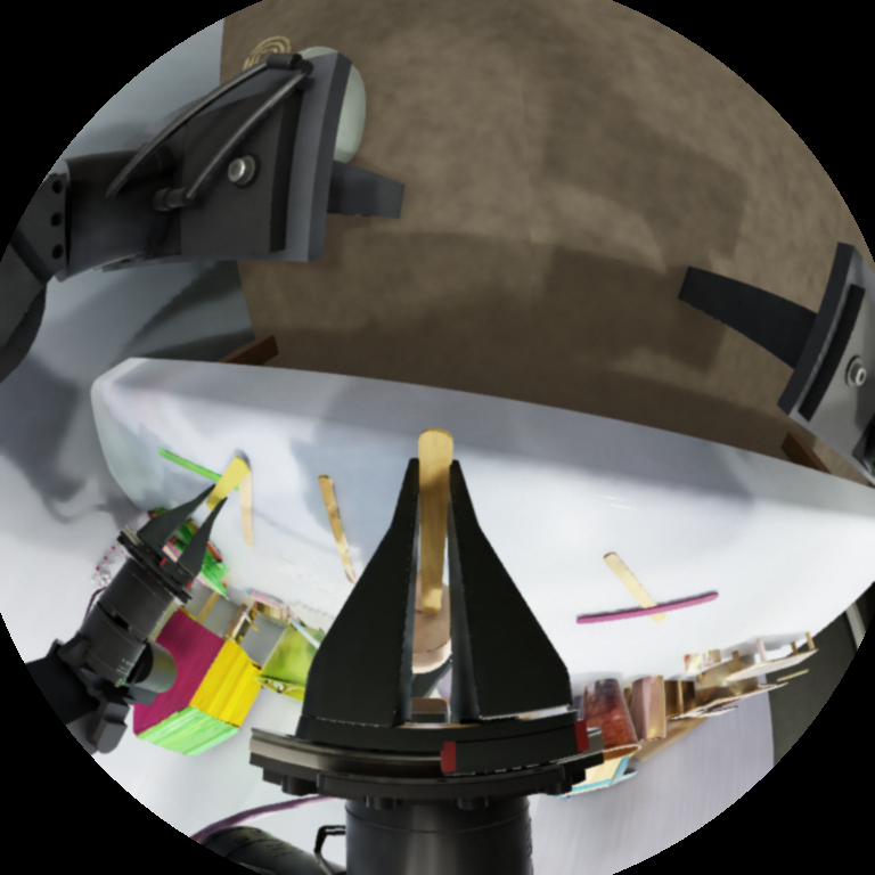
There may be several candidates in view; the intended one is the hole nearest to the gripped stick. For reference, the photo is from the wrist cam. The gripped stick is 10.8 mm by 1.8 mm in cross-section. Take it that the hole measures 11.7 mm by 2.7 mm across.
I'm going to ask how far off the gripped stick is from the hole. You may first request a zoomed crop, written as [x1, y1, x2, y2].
[370, 540, 490, 660]
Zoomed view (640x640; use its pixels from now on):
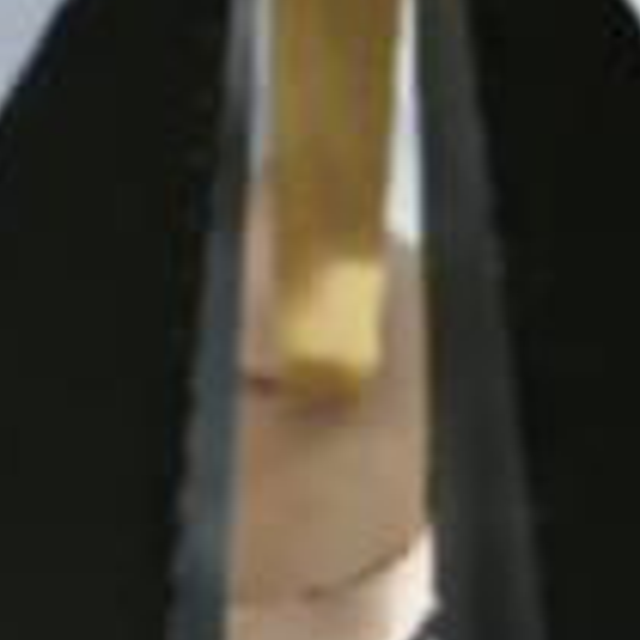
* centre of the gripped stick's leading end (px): (324, 397)
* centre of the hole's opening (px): (251, 382)
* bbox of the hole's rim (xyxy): [200, 359, 302, 405]
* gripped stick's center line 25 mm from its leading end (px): (326, 309)
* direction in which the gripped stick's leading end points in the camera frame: [-0.03, 0.81, 0.59]
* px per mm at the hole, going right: 8.5
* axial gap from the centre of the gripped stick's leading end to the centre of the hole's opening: 2 mm
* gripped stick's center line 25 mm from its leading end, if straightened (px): (333, 308)
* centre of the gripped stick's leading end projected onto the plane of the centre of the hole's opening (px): (323, 404)
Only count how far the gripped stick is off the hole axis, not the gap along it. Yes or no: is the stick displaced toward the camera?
Yes
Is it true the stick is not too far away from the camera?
Yes
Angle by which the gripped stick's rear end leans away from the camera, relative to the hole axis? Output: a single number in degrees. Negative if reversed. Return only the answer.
0
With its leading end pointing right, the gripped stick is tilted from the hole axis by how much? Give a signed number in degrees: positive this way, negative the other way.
+1
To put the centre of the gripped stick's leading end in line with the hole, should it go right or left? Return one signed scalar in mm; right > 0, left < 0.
-9
